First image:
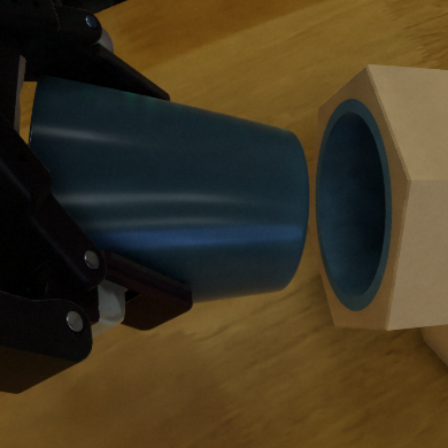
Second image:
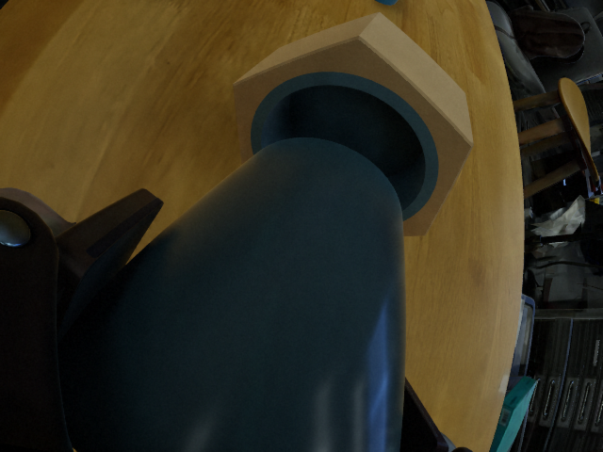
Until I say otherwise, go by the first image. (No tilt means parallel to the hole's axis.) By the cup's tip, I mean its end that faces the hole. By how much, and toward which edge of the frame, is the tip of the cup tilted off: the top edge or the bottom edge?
5° toward the bottom edge
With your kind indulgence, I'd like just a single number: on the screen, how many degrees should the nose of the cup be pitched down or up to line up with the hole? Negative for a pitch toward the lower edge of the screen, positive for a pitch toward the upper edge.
+5°
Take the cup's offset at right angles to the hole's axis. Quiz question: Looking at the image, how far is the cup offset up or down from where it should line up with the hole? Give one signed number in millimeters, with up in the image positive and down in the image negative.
-1 mm
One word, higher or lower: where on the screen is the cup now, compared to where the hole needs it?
lower
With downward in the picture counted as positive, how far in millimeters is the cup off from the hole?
+1 mm
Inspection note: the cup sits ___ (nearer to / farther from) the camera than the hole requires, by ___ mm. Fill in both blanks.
Farther from, 1 mm
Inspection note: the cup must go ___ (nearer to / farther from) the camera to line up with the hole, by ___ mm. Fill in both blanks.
Nearer to, 1 mm
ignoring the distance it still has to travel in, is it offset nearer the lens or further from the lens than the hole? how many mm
further from the lens, 1 mm
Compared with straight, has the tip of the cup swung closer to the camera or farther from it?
farther
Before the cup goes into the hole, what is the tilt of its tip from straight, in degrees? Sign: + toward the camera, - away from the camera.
-3°
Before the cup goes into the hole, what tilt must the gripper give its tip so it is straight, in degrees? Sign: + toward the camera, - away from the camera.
+3°
